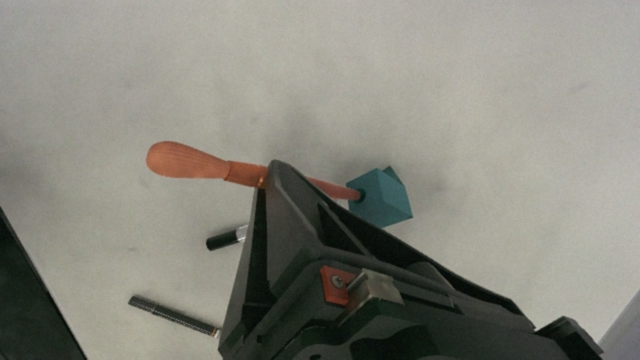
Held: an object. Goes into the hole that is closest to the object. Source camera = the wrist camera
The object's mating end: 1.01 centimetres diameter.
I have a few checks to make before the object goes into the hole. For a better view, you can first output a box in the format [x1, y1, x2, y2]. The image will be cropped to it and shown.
[310, 140, 410, 240]
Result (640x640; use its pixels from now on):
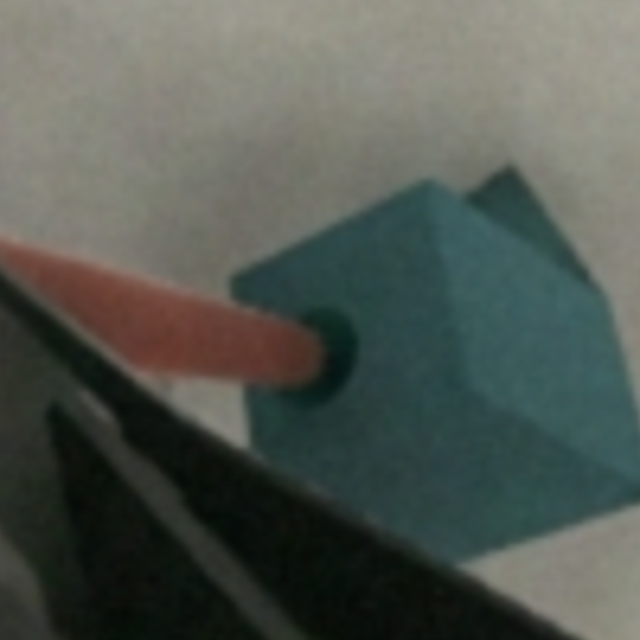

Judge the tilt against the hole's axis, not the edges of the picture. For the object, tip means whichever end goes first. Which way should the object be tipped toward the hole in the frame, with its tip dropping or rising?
dropping
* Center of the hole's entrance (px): (313, 358)
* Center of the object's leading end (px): (306, 358)
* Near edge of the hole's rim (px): (350, 377)
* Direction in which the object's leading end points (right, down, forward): [0.74, 0.17, 0.65]
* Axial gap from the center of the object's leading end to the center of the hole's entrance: 0.8 mm
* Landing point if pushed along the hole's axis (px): (311, 360)
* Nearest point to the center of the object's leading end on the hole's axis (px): (308, 356)
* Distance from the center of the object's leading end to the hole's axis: 0.3 mm
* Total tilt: 11 deg
